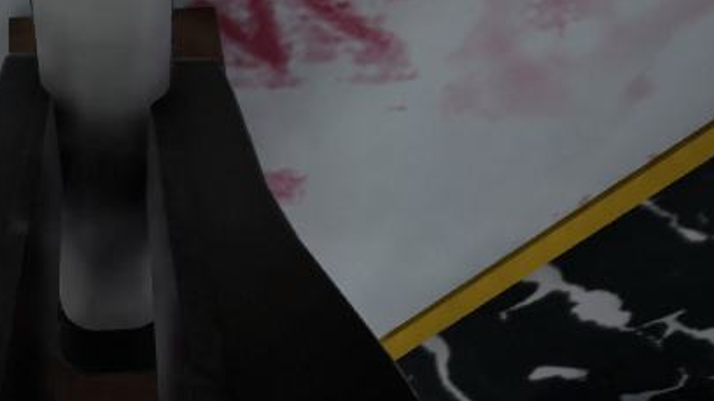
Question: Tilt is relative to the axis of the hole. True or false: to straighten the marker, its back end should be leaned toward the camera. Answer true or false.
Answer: false

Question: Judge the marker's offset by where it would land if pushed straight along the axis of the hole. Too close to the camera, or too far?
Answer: Too far.

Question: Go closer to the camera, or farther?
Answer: Closer.
